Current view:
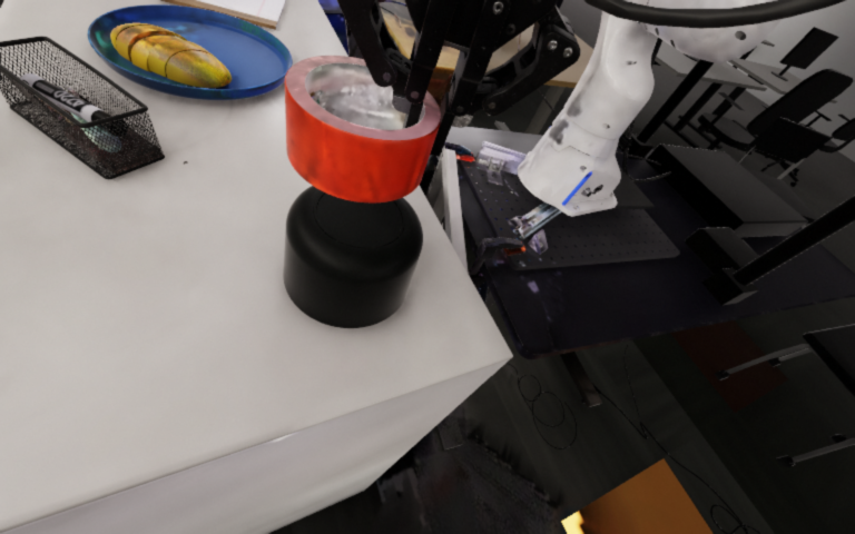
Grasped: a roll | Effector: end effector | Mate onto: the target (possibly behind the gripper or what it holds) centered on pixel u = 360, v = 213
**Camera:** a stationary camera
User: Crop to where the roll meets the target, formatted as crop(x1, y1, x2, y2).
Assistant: crop(200, 30, 480, 310)
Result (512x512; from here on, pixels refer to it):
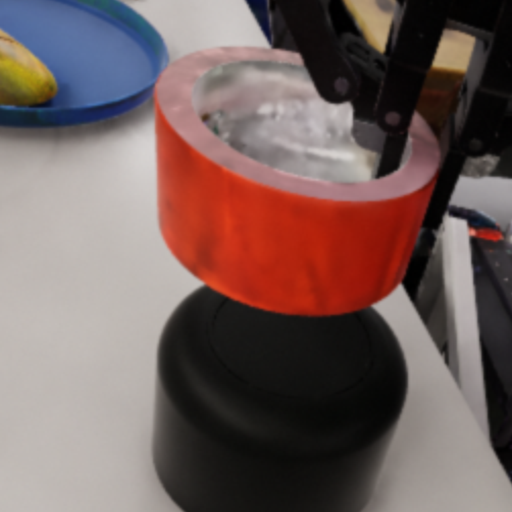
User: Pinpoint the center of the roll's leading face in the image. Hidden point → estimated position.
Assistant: (288, 233)
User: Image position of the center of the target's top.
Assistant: (292, 334)
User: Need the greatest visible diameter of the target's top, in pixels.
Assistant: 182 px
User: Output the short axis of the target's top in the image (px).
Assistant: 122 px
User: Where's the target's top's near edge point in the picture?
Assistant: (282, 400)
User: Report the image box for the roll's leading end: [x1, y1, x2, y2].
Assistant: [157, 163, 406, 317]
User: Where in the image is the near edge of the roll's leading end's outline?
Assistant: (273, 313)
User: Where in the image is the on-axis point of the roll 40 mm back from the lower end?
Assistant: (303, 140)
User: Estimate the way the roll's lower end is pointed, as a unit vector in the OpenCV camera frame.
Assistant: [-0.27, 0.61, 0.74]
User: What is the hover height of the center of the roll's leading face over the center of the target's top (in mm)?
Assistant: 50.0 mm
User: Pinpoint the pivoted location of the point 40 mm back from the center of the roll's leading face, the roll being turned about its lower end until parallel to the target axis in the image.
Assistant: (303, 141)
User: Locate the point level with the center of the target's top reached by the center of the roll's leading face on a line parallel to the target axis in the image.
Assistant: (274, 322)
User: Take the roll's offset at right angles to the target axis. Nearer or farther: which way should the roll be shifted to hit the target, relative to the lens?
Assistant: Nearer
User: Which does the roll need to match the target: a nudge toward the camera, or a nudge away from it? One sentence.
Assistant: It needs a nudge toward the camera.
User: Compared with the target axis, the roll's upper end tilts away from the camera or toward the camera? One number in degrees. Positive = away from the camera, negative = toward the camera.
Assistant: 1
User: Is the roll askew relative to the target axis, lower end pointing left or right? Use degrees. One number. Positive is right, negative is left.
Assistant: 0
